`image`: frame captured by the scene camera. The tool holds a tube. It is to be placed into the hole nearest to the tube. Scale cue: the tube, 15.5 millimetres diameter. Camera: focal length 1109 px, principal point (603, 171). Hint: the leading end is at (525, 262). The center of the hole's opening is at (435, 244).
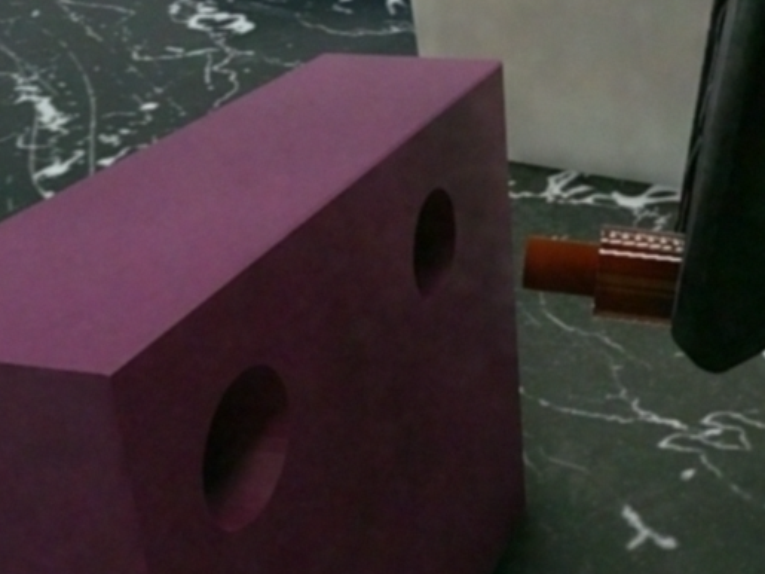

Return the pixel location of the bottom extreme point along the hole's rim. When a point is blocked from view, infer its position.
(430, 302)

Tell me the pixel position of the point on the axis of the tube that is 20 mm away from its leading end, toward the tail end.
(643, 276)

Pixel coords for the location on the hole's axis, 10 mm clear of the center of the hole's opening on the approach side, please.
(491, 249)

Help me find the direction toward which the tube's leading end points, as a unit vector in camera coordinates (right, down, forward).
[-0.99, -0.12, 0.00]

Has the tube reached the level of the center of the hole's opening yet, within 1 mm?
no

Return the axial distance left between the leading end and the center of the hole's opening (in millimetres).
15 mm

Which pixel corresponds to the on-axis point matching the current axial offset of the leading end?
(521, 251)

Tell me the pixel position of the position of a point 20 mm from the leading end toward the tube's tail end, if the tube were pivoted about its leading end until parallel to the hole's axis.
(642, 271)

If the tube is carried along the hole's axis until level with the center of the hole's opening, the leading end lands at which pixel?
(441, 255)

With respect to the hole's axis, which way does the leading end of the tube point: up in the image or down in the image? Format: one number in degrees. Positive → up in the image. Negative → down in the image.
2

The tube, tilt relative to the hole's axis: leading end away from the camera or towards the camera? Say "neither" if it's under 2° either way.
towards

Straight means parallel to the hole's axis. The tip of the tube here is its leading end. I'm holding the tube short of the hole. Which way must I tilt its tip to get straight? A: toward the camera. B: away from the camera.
B

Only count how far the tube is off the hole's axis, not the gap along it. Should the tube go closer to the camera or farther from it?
Closer

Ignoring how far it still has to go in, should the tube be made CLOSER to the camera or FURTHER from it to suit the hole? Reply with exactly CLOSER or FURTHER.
CLOSER
